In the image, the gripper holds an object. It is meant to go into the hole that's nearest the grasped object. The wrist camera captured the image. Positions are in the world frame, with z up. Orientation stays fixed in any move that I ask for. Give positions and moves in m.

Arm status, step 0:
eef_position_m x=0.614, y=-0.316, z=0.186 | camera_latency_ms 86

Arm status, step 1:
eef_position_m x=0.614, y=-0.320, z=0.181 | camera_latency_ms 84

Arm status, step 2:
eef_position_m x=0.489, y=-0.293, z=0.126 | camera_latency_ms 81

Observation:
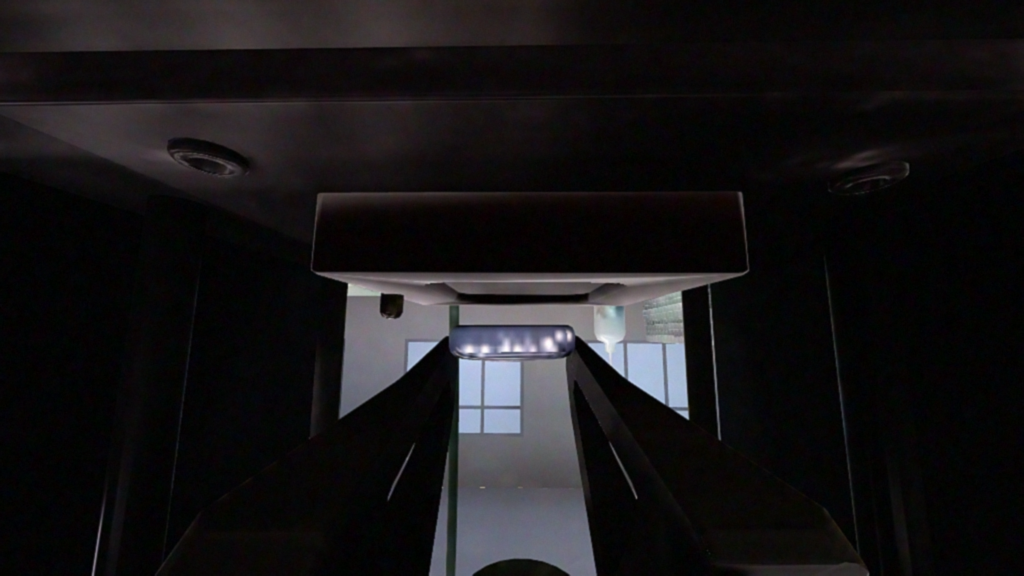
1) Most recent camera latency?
81 ms
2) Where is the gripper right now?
x=0.489, y=-0.293, z=0.126
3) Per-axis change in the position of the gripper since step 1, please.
x=-0.125, y=0.027, z=-0.055
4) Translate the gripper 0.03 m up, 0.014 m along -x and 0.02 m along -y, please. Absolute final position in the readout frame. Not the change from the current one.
x=0.475, y=-0.313, z=0.156
